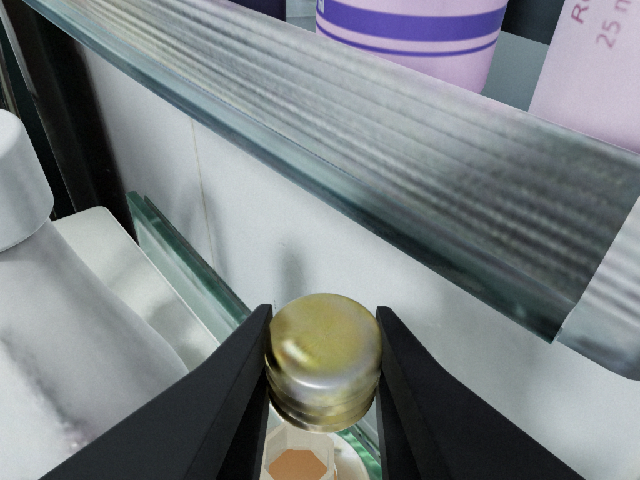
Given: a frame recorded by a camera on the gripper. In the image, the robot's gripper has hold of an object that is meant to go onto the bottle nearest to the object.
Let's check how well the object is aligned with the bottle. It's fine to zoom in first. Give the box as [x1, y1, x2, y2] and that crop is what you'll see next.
[170, 210, 440, 480]
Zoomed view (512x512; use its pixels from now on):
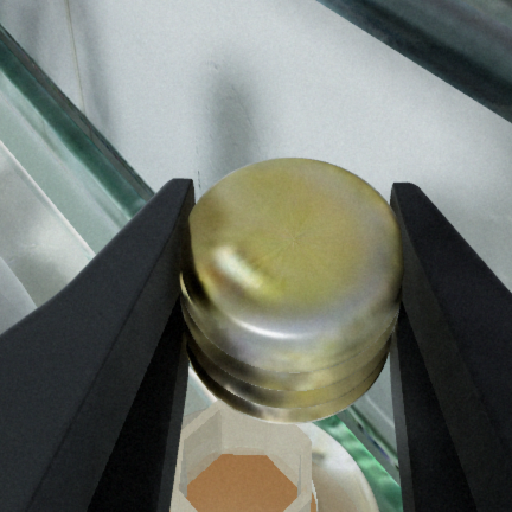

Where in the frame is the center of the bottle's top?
(241, 466)

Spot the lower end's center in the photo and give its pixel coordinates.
(287, 320)

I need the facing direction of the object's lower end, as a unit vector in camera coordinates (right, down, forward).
[-0.02, 0.71, 0.70]

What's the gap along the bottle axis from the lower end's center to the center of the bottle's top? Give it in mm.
26.7 mm

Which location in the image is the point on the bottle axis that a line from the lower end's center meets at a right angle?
(241, 363)

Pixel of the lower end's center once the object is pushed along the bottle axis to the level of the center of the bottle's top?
(280, 425)

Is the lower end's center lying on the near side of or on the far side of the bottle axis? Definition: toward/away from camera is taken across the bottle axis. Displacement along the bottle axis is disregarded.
far side

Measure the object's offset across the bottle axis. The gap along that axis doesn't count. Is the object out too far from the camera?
Yes

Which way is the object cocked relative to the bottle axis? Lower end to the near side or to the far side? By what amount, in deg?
4° to the far side

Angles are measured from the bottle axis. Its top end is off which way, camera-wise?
Toward the camera.
